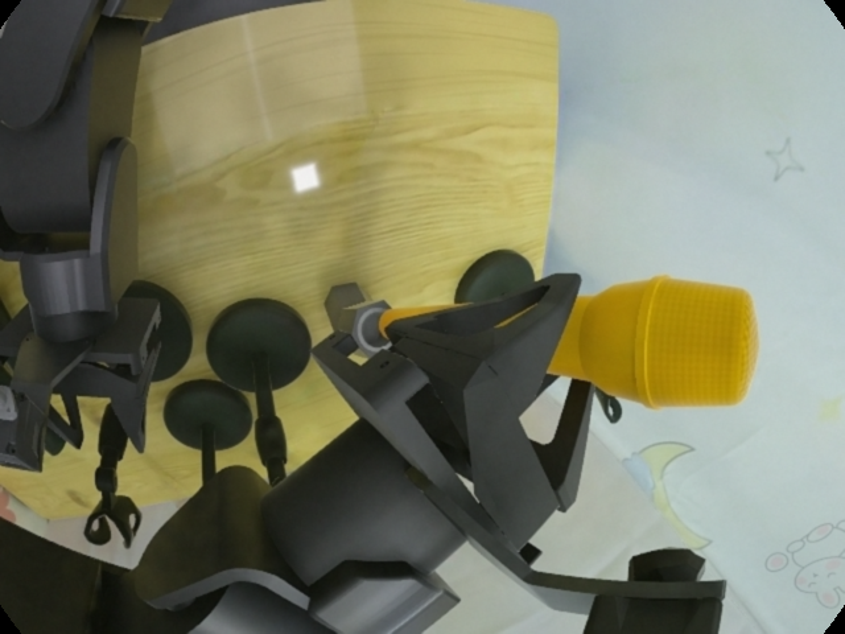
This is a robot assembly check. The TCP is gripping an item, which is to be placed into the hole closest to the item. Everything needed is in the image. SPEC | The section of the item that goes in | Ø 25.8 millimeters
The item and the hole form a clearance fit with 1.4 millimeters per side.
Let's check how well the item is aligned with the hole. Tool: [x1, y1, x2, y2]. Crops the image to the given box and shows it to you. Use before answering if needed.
[330, 230, 470, 370]
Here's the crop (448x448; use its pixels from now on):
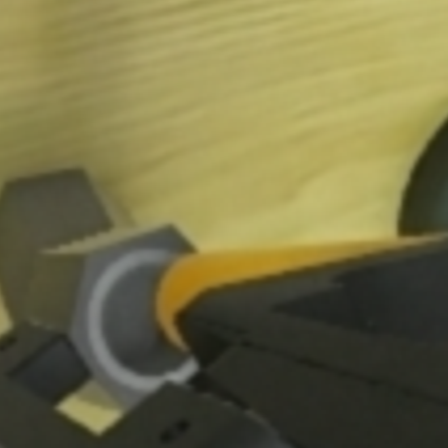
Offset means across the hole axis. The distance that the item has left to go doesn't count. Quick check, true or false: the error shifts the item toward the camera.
False
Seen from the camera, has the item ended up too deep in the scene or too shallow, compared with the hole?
Too deep
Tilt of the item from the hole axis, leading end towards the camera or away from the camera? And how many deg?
towards, 0.3 deg
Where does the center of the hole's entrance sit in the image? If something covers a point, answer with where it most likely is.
[153, 320]
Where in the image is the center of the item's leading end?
[198, 302]
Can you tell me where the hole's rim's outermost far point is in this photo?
[204, 324]
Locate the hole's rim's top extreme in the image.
[158, 262]
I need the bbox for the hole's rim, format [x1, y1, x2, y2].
[100, 262, 204, 377]
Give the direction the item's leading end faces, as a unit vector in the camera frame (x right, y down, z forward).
[-0.53, -0.02, 0.85]
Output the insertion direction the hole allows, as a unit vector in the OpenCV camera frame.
[-0.53, -0.01, 0.85]
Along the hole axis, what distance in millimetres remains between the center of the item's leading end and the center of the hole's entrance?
Hard to tell at this size: about 5 to 34 mm. A closer look would help.
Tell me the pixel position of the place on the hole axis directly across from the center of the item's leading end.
[172, 322]
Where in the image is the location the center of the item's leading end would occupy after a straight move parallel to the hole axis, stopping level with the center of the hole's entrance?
[178, 300]
